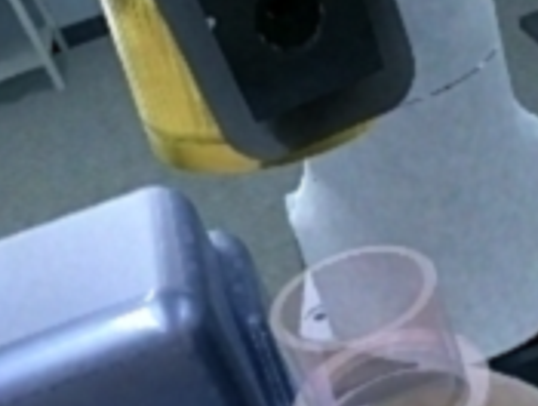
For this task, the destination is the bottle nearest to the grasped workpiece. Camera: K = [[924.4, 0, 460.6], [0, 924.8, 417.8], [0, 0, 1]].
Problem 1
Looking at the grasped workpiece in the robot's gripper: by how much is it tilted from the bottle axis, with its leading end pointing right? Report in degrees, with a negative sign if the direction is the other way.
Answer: -6
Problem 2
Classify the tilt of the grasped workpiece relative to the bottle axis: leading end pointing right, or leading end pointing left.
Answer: Left
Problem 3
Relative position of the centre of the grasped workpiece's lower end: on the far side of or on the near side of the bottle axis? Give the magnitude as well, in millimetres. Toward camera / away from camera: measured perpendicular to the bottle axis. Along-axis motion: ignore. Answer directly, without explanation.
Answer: 3.5 mm to the far side
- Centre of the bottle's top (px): (351, 294)
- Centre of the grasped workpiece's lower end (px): (270, 118)
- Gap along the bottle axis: 26.7 mm
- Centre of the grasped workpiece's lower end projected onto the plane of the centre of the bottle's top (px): (336, 286)
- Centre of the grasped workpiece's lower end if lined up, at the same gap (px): (287, 124)
